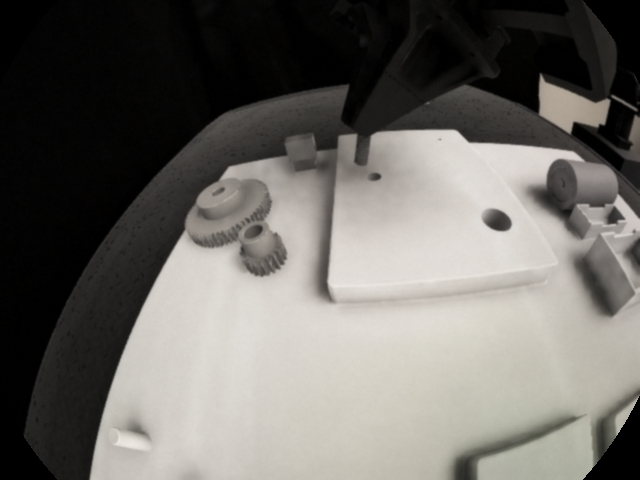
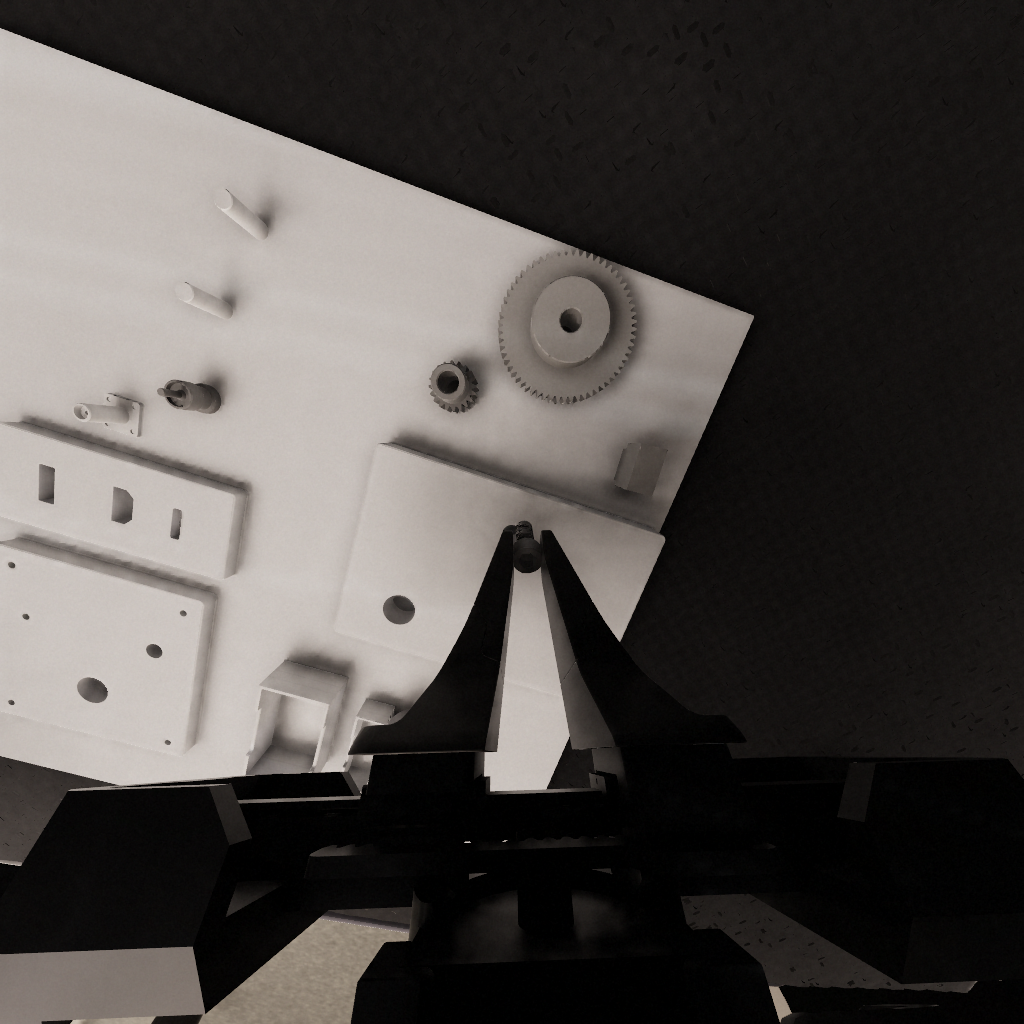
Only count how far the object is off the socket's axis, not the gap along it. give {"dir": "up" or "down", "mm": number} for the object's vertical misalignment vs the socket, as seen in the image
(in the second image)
{"dir": "up", "mm": 5.3}

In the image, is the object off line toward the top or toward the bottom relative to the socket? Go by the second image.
Toward the top

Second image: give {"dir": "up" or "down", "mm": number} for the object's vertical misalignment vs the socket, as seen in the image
{"dir": "up", "mm": 5.3}

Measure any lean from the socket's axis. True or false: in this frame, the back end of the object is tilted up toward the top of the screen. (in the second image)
False

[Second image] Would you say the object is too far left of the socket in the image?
No
